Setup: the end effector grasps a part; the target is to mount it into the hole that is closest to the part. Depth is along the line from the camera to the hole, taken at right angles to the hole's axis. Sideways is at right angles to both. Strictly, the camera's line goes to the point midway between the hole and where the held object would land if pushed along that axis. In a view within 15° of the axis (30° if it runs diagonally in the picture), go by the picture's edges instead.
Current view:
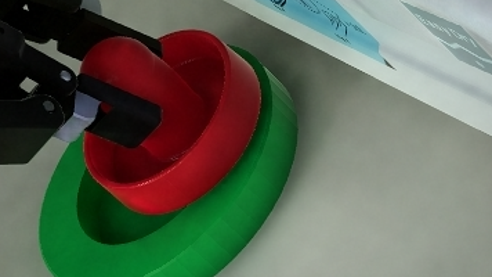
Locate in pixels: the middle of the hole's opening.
(150, 162)
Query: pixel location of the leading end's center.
(186, 133)
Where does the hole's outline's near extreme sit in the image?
(191, 201)
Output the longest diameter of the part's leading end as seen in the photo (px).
187 px
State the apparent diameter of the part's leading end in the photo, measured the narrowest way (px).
114 px
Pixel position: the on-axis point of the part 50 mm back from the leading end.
(107, 66)
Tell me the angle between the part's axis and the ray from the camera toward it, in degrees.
52°
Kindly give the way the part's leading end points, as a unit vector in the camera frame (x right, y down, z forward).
[0.60, 0.53, 0.60]
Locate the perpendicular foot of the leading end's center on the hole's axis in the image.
(146, 158)
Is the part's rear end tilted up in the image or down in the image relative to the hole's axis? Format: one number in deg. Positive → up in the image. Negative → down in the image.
-2
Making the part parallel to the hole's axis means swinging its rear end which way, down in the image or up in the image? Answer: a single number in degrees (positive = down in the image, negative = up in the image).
-2
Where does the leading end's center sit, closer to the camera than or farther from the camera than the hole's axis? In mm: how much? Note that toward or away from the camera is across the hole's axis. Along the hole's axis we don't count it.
closer, 9.2 mm
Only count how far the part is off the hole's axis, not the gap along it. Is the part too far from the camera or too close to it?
Too close to the camera, by 9.2 mm.
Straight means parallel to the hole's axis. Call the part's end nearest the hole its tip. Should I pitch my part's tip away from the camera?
No.
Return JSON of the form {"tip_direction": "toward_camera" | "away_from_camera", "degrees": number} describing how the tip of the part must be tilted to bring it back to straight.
{"tip_direction": "toward_camera", "degrees": 3}
